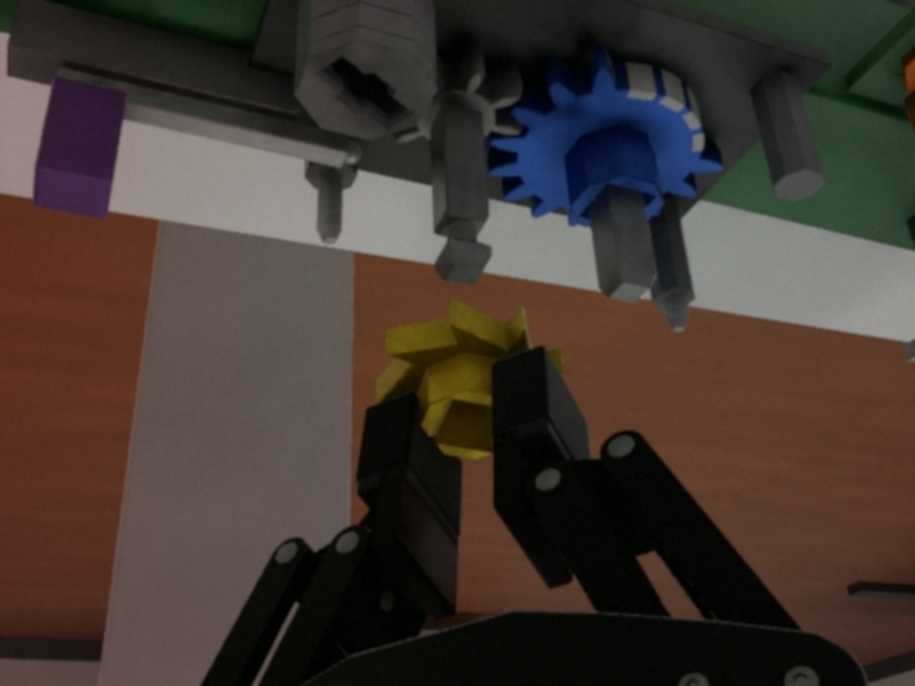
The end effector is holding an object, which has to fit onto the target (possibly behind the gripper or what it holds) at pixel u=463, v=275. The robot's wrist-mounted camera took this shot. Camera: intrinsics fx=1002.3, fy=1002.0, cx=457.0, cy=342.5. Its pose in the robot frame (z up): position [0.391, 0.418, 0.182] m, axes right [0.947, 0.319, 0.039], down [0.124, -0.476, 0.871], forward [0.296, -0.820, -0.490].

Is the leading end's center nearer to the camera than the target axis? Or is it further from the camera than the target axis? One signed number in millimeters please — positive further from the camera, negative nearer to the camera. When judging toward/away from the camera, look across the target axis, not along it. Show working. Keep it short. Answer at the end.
Leading end at [467, 362], target at [463, 275]
Gap along the axis ≈ 14.5 mm
Pushed straight on, it lands at [464, 289]
Its miss has a component of 14.7 px further from the camera
Scale that way ≈ 3.13 px/mm
Offset = 14.7 / 3.13 = 4.7 mm
=> 4.7
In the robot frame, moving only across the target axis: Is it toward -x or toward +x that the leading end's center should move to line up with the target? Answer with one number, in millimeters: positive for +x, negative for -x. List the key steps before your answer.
Move to the right ≈ 0.1 mm, along [0.94, 0.35, 0.00]
Move further from the camera ≈ -4.7 mm, along [0.35, -0.94, 0.00]
x: 0.1 × 0.94 + -4.7 × 0.35 = -1.6 mm
=> -1.6
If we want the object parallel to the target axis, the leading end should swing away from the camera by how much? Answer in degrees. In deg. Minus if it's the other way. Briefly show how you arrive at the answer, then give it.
If it were straight, the object would be seen about 62° from end-on
It's seen about 46° from end-on
Its rear end leans 62 - 46 = 16° nearer to the camera, so its leading end points further from the camera
=> -16
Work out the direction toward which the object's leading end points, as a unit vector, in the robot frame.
[0.09, -0.25, -0.96]
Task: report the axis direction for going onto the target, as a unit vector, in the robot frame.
[0.00, 0.00, -1.00]
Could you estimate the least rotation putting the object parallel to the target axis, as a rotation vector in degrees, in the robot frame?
[15, 5, 0]
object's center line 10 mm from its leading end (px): [470, 407]
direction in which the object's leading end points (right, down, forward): [-0.03, -0.71, 0.70]
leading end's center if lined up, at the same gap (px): [467, 349]
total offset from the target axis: 4.7 mm
